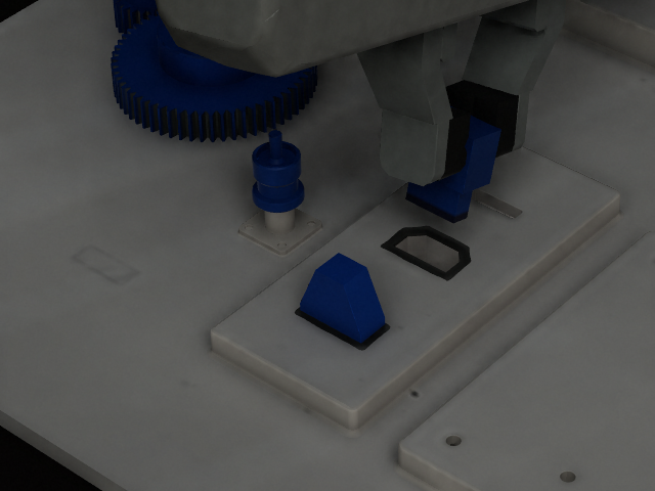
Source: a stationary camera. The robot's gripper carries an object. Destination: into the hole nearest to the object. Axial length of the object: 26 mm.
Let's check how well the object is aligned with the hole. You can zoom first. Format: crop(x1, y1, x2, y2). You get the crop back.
crop(380, 130, 540, 290)
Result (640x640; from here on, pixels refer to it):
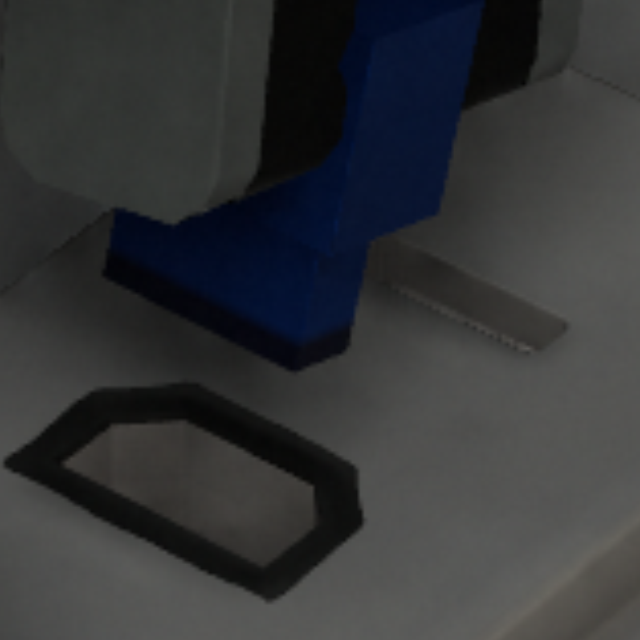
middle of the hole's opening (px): (204, 478)
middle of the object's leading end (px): (233, 309)
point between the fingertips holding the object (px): (286, 148)
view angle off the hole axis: 51°
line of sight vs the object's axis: 65°
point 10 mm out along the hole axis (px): (204, 363)
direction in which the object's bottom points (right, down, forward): [-0.16, 0.88, 0.45]
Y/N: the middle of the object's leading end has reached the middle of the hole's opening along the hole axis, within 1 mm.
no
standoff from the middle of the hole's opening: 15.8 mm
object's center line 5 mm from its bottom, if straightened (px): (233, 250)
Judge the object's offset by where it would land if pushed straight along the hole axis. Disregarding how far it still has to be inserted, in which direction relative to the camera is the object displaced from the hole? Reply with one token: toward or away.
toward
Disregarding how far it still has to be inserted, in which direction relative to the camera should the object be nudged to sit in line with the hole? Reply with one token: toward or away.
away
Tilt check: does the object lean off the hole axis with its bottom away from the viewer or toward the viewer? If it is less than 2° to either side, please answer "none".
toward
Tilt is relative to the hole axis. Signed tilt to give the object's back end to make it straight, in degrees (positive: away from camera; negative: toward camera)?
-13°
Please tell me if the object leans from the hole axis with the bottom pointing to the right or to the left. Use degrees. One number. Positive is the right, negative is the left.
-10
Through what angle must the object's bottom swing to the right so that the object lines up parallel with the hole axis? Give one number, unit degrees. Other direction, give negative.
10
